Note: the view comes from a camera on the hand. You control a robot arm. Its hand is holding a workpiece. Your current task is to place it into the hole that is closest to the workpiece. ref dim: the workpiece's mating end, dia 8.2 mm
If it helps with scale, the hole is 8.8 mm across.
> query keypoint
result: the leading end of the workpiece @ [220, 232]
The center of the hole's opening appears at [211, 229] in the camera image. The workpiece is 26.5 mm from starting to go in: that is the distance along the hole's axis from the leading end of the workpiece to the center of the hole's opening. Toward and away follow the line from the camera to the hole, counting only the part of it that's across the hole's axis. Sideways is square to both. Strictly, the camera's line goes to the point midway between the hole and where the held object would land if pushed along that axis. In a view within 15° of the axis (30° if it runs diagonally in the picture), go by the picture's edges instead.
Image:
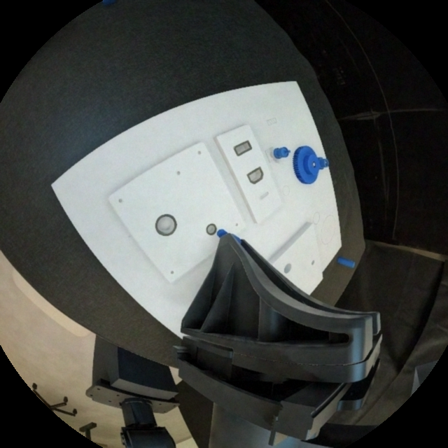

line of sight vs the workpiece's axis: 30°
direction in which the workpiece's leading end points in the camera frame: [-0.40, -0.28, 0.88]
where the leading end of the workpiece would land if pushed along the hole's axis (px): [209, 227]
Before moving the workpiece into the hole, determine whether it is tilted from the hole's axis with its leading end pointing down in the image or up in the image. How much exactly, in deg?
Unclear from this view: probably between 20° up and 23° down. I'd look again from closer, or from another side.
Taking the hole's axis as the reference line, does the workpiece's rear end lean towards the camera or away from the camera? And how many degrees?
Hard to tell from this view: somewhere between 39° towards and 8° away. A closer look or another angle would help.
